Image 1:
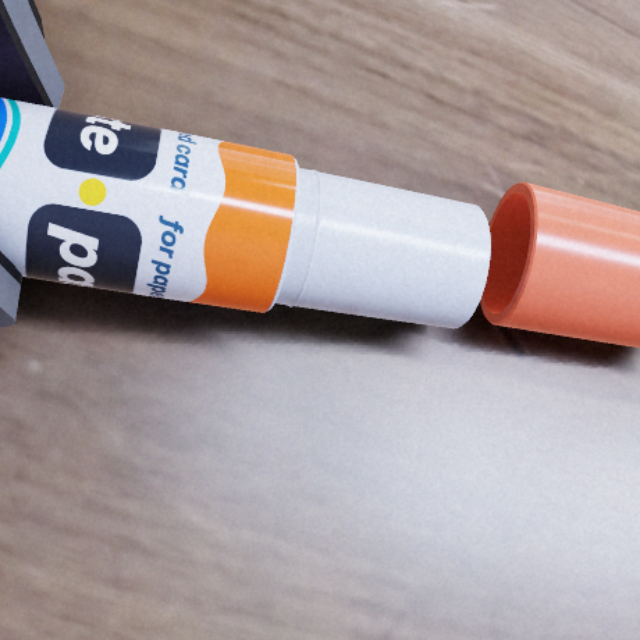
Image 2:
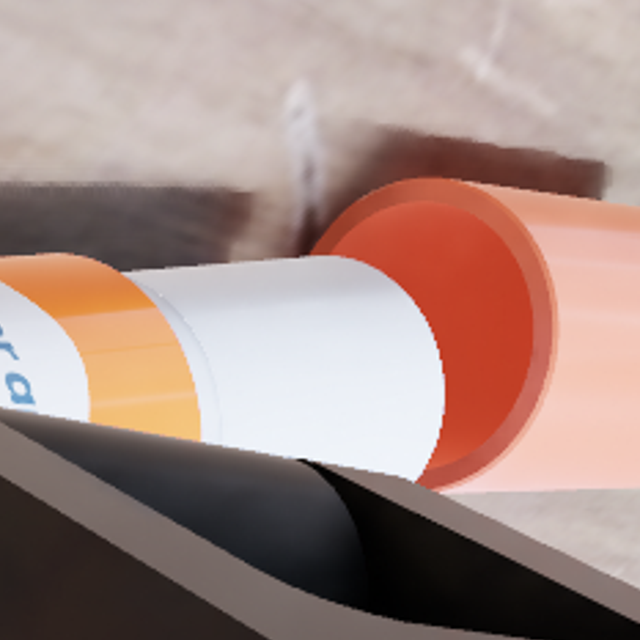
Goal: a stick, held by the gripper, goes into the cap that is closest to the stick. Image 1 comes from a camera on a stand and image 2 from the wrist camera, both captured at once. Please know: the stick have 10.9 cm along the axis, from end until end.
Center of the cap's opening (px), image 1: [505, 252]
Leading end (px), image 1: [463, 266]
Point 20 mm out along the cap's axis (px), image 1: [393, 229]
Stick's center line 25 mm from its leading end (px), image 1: [317, 241]
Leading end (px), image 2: [328, 388]
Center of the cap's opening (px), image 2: [413, 336]
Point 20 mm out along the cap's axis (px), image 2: [257, 327]
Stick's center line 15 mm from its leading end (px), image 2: [211, 406]
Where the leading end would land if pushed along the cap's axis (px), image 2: [388, 390]
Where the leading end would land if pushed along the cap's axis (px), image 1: [506, 275]
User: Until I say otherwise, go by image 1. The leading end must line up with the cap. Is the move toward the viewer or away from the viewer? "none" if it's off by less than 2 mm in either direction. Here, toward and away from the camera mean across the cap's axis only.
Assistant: Away
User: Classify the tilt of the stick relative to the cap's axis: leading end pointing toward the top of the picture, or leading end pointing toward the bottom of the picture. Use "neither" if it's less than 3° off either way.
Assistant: neither
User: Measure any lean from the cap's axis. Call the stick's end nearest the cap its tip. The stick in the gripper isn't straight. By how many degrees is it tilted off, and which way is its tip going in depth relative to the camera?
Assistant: 6°, tip away from the camera
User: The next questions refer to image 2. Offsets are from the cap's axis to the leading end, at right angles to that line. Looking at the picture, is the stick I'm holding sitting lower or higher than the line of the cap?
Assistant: lower
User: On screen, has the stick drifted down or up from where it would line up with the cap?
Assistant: Down
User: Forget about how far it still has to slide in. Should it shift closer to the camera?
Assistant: Yes
